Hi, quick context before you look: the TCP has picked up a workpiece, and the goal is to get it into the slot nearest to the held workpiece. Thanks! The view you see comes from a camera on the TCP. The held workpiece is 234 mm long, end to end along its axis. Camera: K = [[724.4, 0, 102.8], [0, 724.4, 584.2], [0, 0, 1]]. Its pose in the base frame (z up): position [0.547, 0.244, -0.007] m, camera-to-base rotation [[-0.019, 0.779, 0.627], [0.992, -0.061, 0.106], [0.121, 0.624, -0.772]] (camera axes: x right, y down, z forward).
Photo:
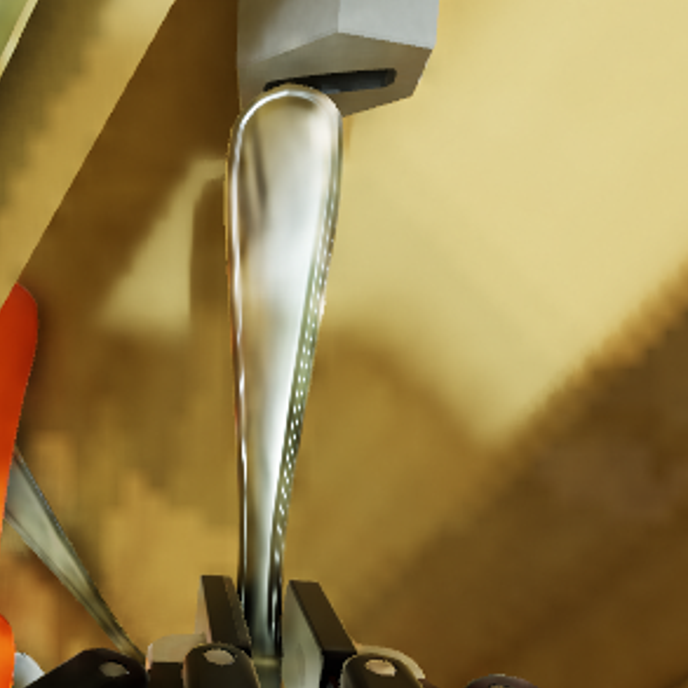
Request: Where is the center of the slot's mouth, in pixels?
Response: (328, 83)

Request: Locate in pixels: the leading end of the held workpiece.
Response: (288, 89)

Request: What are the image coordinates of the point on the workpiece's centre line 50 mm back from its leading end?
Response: (272, 355)

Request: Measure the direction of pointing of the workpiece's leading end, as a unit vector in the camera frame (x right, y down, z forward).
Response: [0.01, -0.98, -0.22]

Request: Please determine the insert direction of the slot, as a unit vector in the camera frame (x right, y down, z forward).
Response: [-0.01, -0.98, -0.21]

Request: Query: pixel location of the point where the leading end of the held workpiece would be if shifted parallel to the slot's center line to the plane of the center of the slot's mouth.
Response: (288, 71)

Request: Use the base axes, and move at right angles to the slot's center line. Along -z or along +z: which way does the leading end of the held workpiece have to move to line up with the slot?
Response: -z

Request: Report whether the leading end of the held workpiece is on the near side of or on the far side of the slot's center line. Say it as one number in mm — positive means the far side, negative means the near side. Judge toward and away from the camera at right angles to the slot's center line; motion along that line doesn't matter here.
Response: -7

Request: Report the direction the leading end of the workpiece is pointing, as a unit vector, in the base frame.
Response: [-0.90, 0.05, -0.44]

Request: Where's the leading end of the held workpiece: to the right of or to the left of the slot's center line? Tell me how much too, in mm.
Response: left, 8 mm

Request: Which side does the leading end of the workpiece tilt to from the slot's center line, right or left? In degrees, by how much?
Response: right, 0.9 deg

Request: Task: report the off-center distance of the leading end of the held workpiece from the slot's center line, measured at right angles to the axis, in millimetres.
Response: 11 mm

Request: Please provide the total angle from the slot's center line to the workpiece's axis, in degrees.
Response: 0.9 deg
